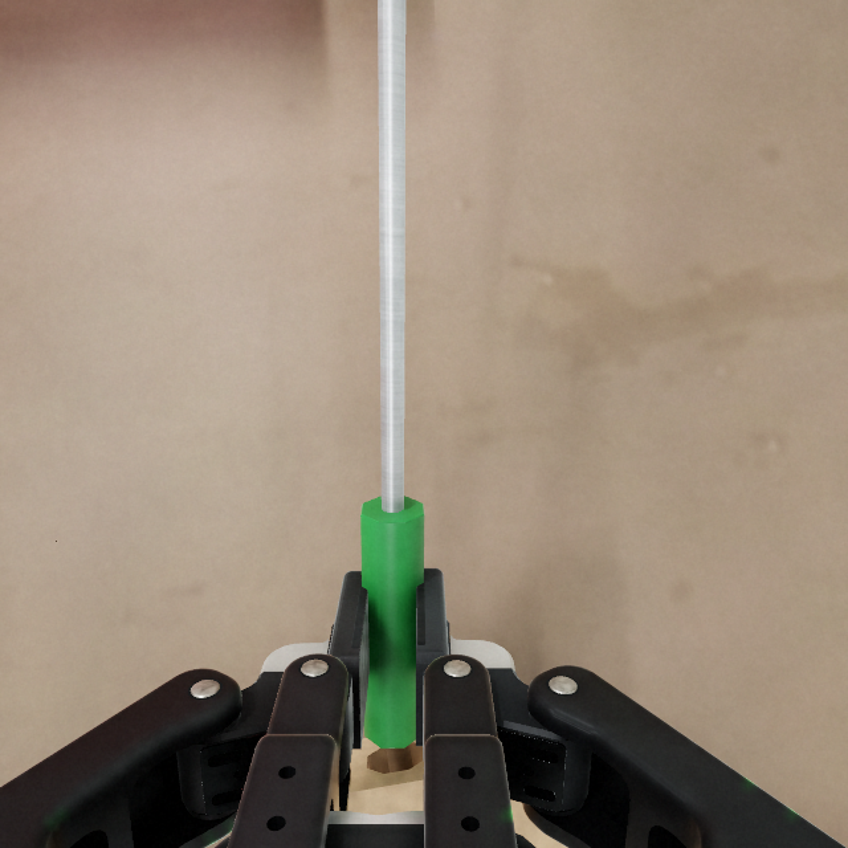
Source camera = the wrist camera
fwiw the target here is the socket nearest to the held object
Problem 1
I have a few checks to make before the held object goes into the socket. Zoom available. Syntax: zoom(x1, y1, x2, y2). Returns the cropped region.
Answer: zoom(220, 508, 560, 848)
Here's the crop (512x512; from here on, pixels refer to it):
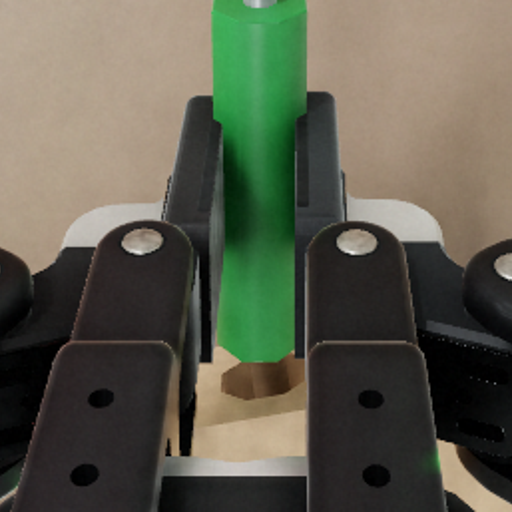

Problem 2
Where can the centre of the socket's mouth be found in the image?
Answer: (266,374)

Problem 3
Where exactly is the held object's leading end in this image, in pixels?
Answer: (260,332)

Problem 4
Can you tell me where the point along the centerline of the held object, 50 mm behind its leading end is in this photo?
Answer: (259,61)

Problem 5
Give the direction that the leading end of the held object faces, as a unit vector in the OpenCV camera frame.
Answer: [-0.01, 0.95, 0.32]

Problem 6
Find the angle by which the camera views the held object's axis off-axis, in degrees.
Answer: 49°

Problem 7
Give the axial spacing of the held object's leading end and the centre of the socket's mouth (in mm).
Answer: 9.0 mm

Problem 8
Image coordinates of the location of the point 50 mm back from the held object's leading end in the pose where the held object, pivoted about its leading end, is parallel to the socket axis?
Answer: (212,34)

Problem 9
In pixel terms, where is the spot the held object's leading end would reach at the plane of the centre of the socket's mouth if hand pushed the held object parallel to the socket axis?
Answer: (269,385)

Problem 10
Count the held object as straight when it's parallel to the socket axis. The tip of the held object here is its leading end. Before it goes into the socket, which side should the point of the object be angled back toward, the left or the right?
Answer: It should be angled back toward the right.

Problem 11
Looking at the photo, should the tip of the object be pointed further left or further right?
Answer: It should be pointed further right.

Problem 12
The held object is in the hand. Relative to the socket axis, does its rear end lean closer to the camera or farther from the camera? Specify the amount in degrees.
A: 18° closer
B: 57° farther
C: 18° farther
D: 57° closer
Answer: A

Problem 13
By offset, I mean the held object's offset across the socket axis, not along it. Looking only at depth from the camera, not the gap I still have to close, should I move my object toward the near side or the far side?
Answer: Toward the far side.

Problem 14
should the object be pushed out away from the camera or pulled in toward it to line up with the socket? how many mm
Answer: pushed out away from the camera, 4.0 mm
